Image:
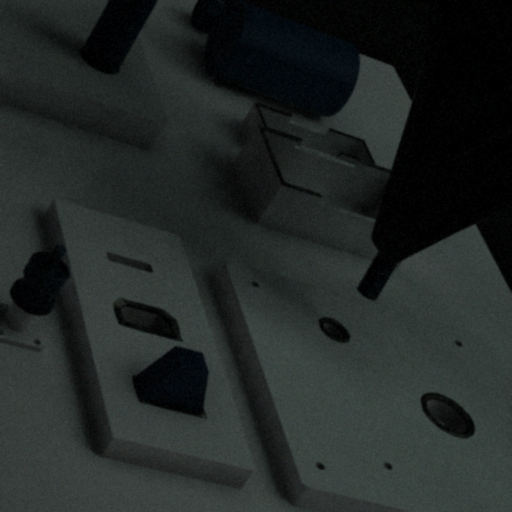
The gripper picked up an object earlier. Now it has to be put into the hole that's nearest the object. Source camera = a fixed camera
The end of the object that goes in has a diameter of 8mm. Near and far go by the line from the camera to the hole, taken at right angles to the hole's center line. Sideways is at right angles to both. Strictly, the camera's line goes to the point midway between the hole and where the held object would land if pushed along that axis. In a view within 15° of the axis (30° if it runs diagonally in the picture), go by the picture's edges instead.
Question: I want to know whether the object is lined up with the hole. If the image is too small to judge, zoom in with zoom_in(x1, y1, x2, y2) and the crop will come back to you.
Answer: zoom_in(290, 240, 430, 380)
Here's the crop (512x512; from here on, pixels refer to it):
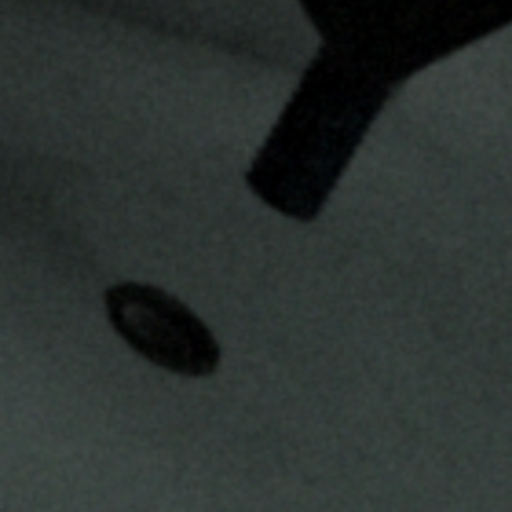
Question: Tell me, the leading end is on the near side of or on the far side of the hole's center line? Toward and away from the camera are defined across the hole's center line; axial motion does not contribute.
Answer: near side
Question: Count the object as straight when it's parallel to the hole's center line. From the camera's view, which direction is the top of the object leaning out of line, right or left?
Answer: Left
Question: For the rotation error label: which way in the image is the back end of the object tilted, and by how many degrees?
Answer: Left, 4°
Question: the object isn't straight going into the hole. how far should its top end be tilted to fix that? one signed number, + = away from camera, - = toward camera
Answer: -9°
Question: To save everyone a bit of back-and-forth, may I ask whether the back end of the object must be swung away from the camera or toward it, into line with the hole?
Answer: Toward
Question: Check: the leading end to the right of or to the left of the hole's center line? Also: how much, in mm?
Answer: 2 mm right
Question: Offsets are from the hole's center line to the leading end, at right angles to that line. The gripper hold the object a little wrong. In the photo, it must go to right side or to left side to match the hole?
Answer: Left side
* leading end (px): (279, 198)
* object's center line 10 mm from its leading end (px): (330, 110)
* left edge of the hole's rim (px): (123, 300)
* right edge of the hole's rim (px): (200, 354)
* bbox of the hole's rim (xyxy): [122, 295, 201, 359]
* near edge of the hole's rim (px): (149, 345)
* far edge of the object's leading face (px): (286, 187)
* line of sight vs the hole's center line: 62 degrees
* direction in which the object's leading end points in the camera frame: [-0.47, 0.83, 0.31]
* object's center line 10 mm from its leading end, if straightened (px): (333, 120)
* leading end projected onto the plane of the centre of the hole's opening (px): (172, 351)
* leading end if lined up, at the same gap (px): (268, 174)
